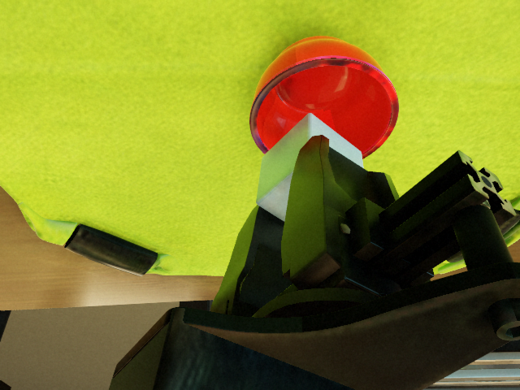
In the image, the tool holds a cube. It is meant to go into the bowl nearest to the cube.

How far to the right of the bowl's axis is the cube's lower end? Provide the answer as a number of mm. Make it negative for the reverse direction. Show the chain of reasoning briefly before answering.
Leading end at (310, 154), bowl at (323, 122)
Gap along the axis ≈ 3.7 mm
Pushed straight in, it lands at (309, 146)
Its miss has a component of 16.8 px to the left
Scale that way ≈ 3.08 px/mm
Offset = 16.8 / 3.08 = 5.5 mm
=> -5.5

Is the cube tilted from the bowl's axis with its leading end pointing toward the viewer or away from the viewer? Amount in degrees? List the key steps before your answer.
Leading end at (310, 154)
10 mm back along its center line: (310, 173)
If it were straight, that would be at (313, 176)
The difference has a component of 3.6 px toward the viewer
At about 2.07 px/mm, that's 3.6 / 2.07 = 1.7 mm
Its tail end leans asin(1.7 / 10) = 10° that way, so its leading end points away from the viewer
=> 10° away

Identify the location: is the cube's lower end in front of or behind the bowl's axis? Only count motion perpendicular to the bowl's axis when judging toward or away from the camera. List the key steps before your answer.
Leading end at (310, 154), bowl at (323, 122)
Gap along the axis ≈ 3.7 mm
Pushed straight in, it lands at (309, 146)
Its miss has a component of 20.9 px away from the viewer
Scale that way ≈ 2.2 px/mm
Offset = 20.9 / 2.2 = 9.5 mm
=> Behind

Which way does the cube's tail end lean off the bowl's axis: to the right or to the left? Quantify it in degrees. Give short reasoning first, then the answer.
Leading end at (310, 154)
10 mm back along its center line: (310, 173)
If it were straight, that would be at (313, 176)
The difference has a component of 2.2 px to the left
At about 3.18 px/mm, that's 2.2 / 3.18 = 0.7 mm
Its tail end leans asin(0.7 / 10) = 4° that way, so its leading end points to the right
=> 4° left
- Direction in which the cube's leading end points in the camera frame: [0.09, -0.67, 0.74]
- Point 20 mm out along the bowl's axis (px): (330, 169)
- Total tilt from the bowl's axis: 11°
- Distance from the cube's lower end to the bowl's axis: 11.0 mm
